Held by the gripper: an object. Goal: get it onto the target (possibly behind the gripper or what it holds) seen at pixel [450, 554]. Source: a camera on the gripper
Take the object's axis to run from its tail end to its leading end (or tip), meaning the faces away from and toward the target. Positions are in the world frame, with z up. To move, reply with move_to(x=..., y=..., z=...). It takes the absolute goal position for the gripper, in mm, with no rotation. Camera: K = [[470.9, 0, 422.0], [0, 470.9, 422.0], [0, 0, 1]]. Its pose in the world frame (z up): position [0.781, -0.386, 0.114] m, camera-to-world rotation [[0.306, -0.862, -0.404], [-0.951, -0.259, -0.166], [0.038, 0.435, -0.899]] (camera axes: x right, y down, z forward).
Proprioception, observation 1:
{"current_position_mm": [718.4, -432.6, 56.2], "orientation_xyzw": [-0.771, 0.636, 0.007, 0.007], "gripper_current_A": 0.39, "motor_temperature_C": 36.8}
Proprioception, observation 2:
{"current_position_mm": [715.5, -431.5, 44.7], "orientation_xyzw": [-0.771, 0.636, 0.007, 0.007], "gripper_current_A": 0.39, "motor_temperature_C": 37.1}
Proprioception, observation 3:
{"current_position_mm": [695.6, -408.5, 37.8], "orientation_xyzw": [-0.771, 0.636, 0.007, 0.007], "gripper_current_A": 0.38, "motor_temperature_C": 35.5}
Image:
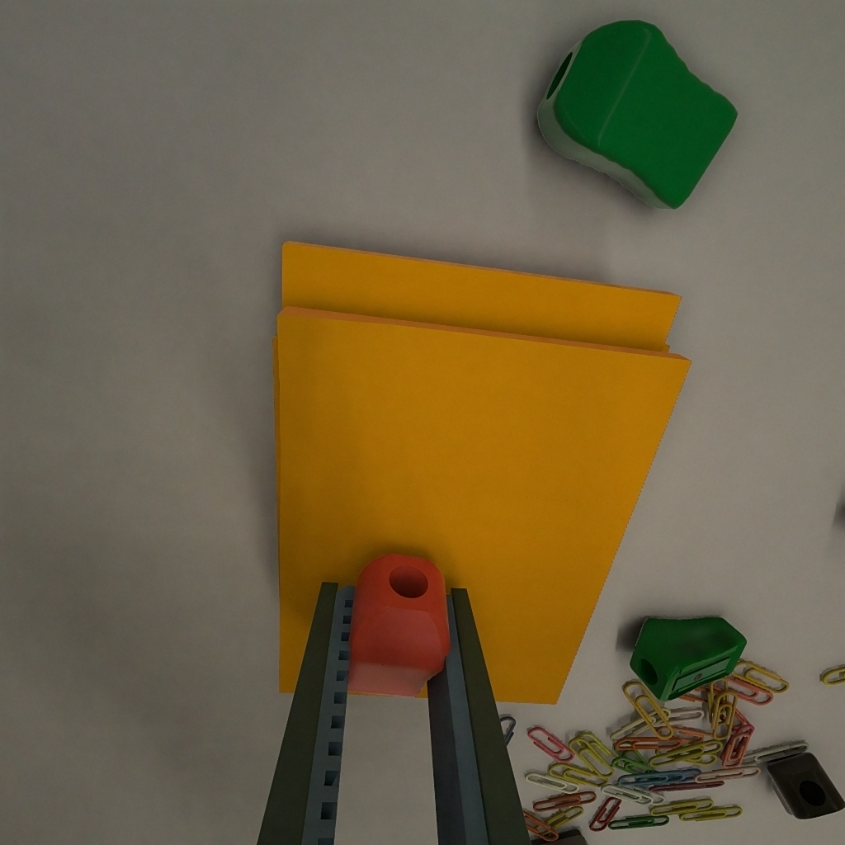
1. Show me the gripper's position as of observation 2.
[715.5, -431.5, 44.7]
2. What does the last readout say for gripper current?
0.38 A
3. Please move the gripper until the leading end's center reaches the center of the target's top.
move_to(x=711.7, y=-417.5, z=34.2)
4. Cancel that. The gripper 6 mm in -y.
move_to(x=695.6, y=-414.5, z=37.8)
